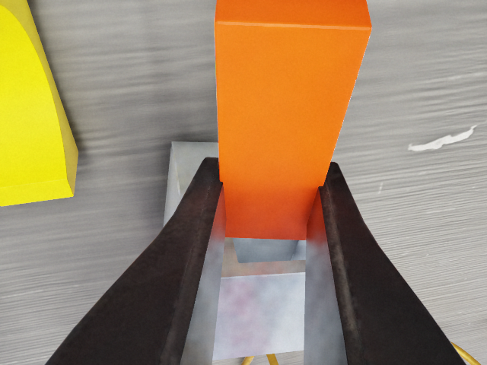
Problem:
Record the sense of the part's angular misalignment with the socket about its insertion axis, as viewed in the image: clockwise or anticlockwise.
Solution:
clockwise
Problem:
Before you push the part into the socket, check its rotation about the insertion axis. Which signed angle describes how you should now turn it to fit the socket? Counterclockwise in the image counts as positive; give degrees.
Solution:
+12°
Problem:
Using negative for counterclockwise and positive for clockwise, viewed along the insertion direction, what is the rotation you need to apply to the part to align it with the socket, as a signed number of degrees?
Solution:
-12°
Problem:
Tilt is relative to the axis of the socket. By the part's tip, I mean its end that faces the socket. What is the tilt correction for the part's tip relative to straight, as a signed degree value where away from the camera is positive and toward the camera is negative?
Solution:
-16°
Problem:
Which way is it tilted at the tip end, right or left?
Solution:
right
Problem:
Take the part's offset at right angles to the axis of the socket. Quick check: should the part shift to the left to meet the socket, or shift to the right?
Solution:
It should shift to the right.
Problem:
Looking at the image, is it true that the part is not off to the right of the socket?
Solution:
Yes
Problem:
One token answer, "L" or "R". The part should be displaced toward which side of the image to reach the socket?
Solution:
R
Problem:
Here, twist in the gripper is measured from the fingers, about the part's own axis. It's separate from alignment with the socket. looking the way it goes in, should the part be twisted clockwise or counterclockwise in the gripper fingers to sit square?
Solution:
clockwise
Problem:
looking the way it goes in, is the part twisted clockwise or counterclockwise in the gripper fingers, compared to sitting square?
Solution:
counterclockwise
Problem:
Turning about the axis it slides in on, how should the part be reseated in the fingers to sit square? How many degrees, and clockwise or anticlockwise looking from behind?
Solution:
3 degrees clockwise
